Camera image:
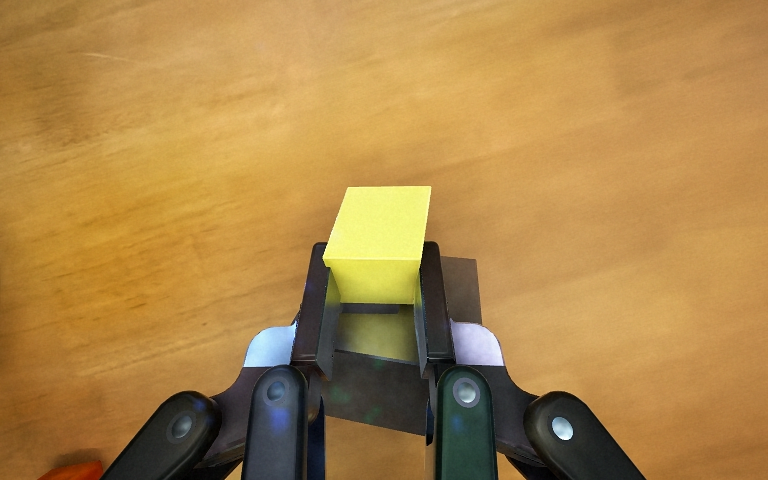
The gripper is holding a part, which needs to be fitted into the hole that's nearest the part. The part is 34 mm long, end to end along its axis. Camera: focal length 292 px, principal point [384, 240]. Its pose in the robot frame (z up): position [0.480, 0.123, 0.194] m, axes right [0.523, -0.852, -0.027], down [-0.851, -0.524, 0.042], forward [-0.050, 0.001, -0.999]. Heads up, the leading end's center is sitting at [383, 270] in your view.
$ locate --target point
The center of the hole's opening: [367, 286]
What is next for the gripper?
Swing the part's tail end 23 degrees away from the camera, pivoting on its leading end. Move the part 0.0068 m left. Then slide it straight in.

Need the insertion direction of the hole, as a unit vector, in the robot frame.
[-0.73, -0.47, -0.51]

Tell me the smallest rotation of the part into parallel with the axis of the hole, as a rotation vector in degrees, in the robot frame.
[-13, 20, 0]

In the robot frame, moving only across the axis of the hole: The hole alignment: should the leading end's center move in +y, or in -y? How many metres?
0.0055 m +y

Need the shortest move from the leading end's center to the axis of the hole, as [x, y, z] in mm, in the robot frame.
[-4.0, 5.5, 0.6]
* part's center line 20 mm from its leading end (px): [382, 243]
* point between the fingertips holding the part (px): [377, 256]
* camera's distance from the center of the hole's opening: 12.2 cm
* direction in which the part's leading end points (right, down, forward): [0.03, 0.56, 0.83]
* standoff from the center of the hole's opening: 0.0074 m
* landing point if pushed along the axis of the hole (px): [384, 284]
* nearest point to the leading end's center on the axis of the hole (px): [366, 272]
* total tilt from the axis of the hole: 23 degrees
